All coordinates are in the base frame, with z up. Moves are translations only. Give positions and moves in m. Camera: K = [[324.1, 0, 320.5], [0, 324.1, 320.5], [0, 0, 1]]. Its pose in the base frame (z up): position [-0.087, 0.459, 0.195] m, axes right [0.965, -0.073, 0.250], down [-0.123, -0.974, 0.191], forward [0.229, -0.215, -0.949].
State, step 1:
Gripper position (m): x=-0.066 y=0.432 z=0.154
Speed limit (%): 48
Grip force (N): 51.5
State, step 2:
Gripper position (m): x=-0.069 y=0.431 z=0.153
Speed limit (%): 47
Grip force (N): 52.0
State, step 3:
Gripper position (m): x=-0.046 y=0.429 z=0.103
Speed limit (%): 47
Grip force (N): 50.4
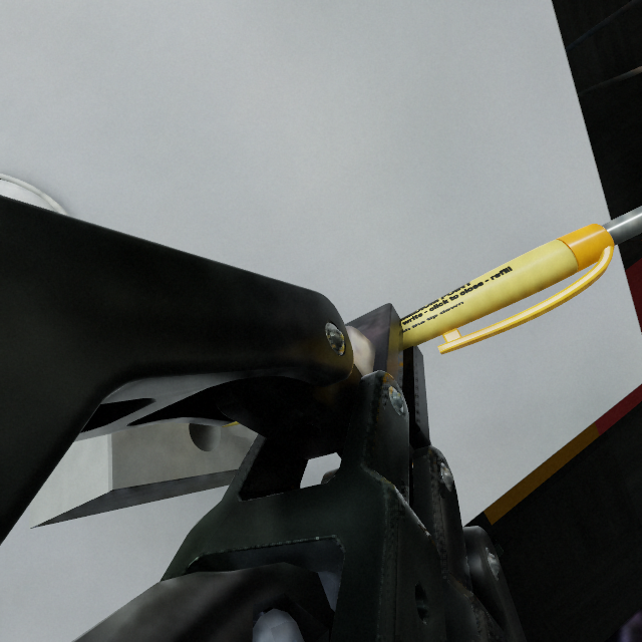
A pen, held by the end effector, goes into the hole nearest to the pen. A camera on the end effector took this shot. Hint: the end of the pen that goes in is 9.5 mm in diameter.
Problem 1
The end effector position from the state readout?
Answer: x=-0.046 y=0.429 z=0.103
